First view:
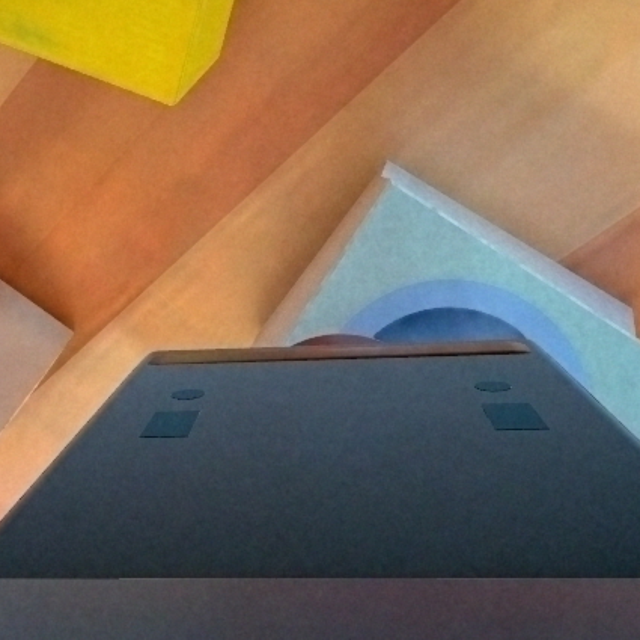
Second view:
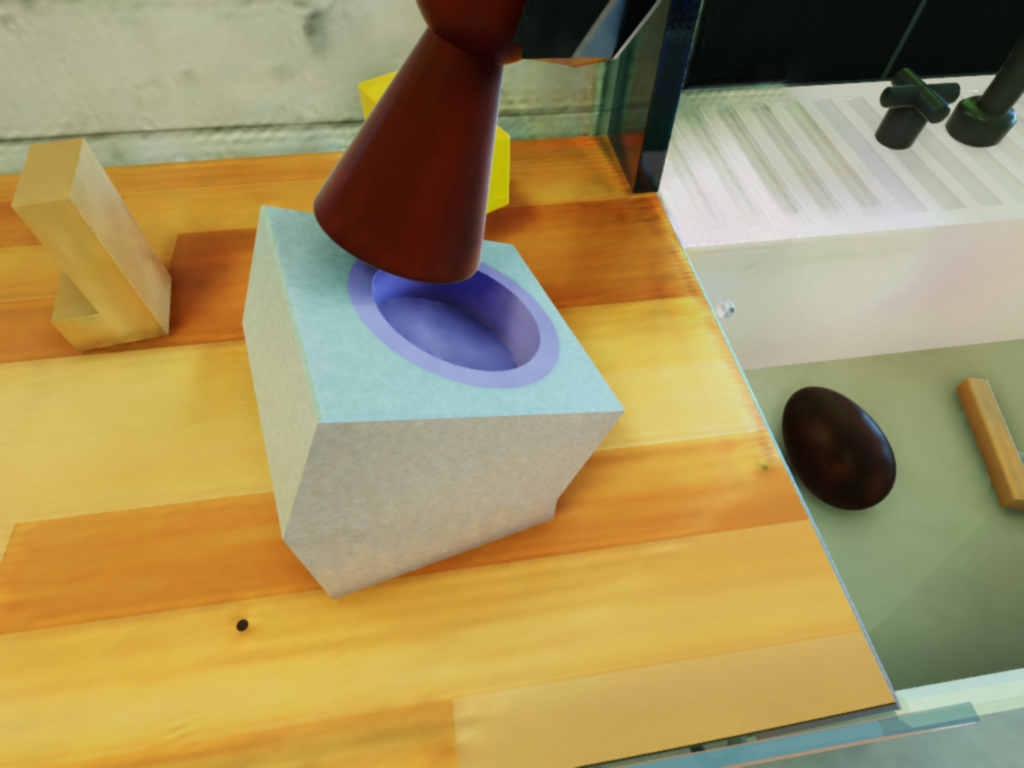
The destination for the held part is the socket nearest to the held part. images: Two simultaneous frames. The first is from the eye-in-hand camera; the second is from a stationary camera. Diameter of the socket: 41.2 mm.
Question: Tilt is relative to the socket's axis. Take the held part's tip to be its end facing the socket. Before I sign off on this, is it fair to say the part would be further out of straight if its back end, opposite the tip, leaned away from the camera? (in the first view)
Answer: No
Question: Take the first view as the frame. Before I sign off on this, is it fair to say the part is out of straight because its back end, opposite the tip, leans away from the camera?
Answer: No
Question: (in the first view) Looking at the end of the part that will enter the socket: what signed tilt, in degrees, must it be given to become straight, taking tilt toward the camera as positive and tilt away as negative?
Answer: 3°
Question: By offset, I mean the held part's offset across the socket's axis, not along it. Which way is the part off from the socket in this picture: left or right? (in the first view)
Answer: left
